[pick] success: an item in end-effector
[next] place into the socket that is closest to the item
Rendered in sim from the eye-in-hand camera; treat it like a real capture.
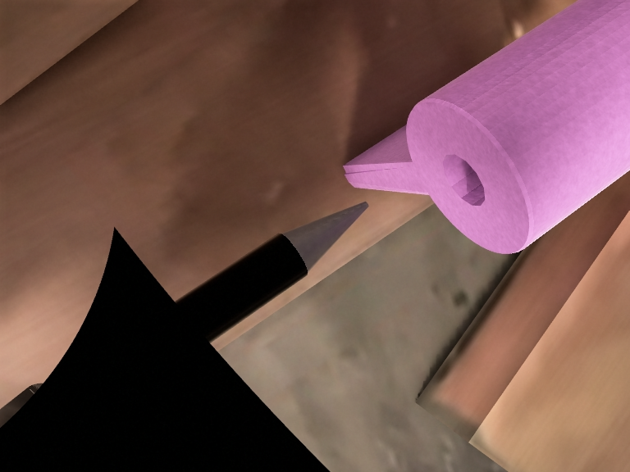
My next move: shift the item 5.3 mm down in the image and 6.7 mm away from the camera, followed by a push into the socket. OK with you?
No. That move goes the wrong way. Shift the item 5.3 mm down in the image and 6.7 mm toward the camera. Then push it straight in.
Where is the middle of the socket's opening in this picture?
[463, 180]
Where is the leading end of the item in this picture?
[366, 204]
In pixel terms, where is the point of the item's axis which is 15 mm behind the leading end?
[287, 257]
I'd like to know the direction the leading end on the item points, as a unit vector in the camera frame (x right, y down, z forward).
[0.80, -0.54, 0.25]
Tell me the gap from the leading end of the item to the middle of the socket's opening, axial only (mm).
12.2 mm
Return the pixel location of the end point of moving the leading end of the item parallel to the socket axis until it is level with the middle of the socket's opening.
[427, 163]
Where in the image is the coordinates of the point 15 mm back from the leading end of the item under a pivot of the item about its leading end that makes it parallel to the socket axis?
[287, 257]
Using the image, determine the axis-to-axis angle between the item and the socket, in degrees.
0.7 degrees
